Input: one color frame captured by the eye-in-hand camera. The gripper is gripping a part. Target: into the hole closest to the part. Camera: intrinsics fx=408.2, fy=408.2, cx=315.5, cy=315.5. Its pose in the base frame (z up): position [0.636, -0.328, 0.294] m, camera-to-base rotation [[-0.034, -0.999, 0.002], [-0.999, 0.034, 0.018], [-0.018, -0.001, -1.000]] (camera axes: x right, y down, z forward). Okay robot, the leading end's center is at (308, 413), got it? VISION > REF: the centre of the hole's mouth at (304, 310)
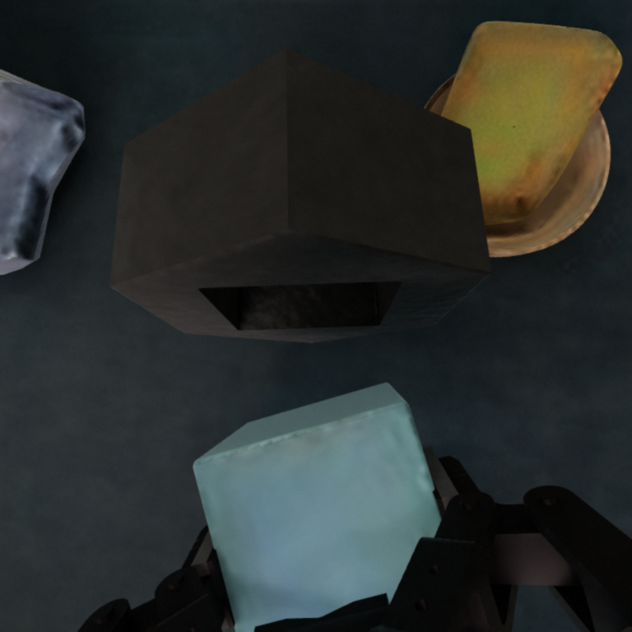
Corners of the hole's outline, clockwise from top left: (197, 288), (403, 280), (379, 325), (238, 330)
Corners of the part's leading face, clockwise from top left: (190, 462), (245, 422), (388, 381), (407, 400)
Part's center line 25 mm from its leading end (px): (326, 477)
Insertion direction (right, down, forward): [-0.03, -0.97, 0.25]
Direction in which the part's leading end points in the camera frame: [-0.29, -0.95, 0.10]
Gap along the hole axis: 43.2 mm
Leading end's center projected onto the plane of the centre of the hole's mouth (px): (306, 307)

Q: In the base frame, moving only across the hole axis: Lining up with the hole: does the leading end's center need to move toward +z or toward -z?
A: -z

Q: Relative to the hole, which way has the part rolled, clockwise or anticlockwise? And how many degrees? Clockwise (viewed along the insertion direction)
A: 5° anticlockwise

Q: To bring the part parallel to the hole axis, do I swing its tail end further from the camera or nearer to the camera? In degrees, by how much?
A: 9° nearer

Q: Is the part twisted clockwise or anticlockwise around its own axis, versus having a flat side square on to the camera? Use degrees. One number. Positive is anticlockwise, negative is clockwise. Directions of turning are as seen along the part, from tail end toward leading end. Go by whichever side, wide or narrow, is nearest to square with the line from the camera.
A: 9

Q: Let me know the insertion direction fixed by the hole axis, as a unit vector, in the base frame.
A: [0.97, 0.00, -0.25]

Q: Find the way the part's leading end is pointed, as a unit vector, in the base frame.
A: [0.96, 0.25, -0.09]

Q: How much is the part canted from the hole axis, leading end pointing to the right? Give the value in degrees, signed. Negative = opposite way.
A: -15

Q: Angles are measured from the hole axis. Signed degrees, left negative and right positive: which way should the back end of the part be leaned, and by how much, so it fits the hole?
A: -15°

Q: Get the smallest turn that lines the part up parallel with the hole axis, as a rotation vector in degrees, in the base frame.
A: [-4, 9, -14]
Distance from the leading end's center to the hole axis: 4.0 mm
